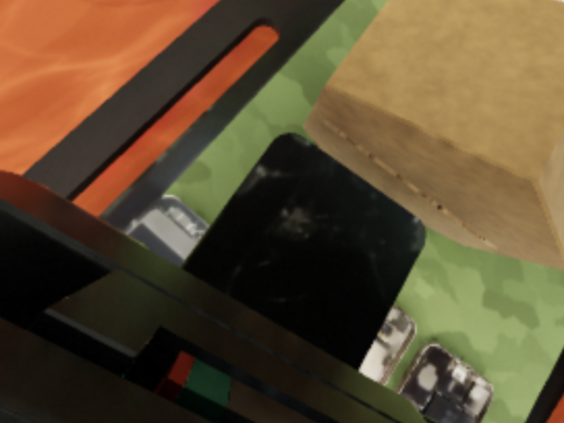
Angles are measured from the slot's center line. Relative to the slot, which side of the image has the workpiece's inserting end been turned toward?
Left
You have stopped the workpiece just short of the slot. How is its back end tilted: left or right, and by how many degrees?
Right, 2°
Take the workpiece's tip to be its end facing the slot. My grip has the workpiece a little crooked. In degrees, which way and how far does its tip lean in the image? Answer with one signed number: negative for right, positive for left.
2°
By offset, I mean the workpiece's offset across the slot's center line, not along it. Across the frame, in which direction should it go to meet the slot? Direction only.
right
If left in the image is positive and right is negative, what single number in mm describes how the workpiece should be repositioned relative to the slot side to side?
-19.5 mm
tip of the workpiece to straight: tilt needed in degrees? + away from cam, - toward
-2°
